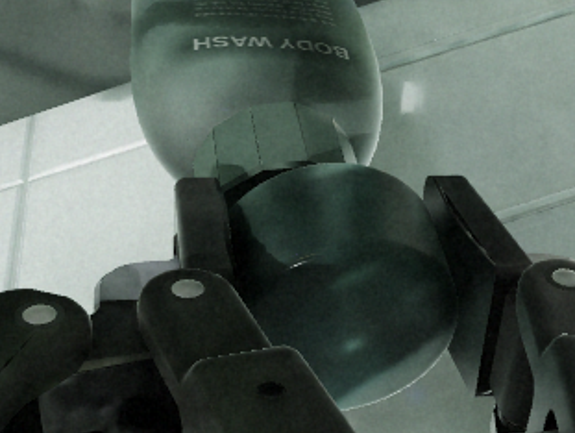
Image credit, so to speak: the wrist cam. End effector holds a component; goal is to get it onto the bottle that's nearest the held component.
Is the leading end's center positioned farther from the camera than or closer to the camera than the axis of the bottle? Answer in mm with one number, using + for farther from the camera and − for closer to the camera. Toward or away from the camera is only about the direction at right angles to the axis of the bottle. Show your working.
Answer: Leading end at [322, 243], bottle at [285, 232]
Gap along the axis ≈ 14.4 mm
Pushed straight on, it lands at [310, 192]
Its miss has a component of 33.1 px closer to the camera
Scale that way ≈ 4.21 px/mm
Offset = 33.1 / 4.21 = 7.9 mm
Answer: -7.9
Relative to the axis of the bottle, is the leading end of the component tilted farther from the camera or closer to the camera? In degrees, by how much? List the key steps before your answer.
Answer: Leading end at [322, 243]
20 mm back along its center line: [342, 325]
If it were straight, that would be at [342, 326]
The difference has a component of 1.7 px closer to the camera
At about 4.45 px/mm, that's 1.7 / 4.45 = 0.4 mm
Its tail end leans asin(0.4 / 20) = 1° that way, so its leading end points farther from the camera
Answer: 1 degree farther
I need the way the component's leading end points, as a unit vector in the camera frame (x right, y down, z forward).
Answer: [0.02, -0.57, 0.82]
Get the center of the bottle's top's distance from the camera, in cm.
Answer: 18.4 cm
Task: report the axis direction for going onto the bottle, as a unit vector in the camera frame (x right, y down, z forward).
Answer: [0.02, -0.59, 0.81]
